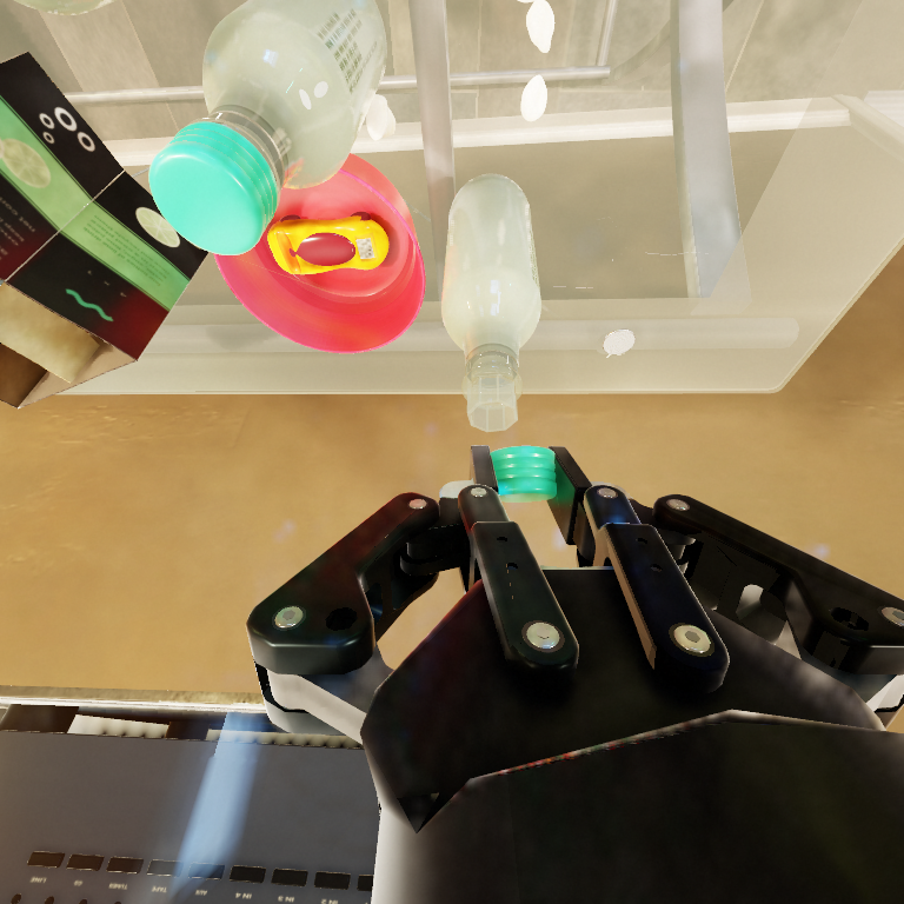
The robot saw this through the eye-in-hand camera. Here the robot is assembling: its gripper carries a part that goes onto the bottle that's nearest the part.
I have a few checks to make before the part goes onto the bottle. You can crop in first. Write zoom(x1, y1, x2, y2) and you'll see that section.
zoom(420, 360, 600, 540)
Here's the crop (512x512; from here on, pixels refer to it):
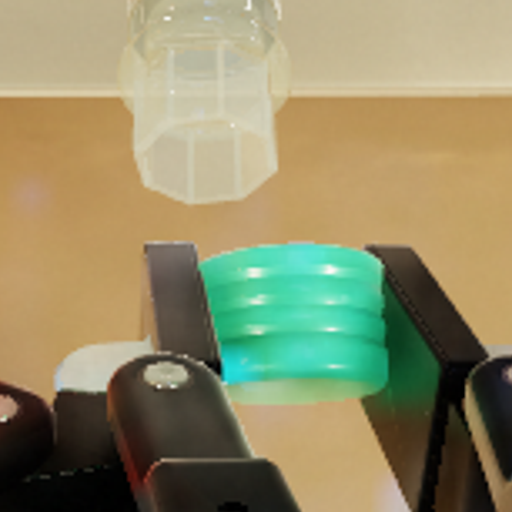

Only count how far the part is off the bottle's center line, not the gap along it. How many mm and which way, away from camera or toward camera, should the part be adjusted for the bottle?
5 mm toward the camera.

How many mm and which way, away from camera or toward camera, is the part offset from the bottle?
5 mm away from the camera.

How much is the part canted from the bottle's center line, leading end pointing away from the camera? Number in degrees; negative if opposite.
-20

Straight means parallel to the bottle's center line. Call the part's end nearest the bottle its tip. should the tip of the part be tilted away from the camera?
yes

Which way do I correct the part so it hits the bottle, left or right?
left

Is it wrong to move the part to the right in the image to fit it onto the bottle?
Yes
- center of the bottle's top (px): [205, 160]
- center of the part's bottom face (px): [284, 267]
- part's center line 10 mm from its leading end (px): [288, 340]
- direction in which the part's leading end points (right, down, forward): [-0.01, -0.97, 0.26]
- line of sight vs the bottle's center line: 50 deg
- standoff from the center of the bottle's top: 0.015 m
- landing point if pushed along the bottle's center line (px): [279, 178]
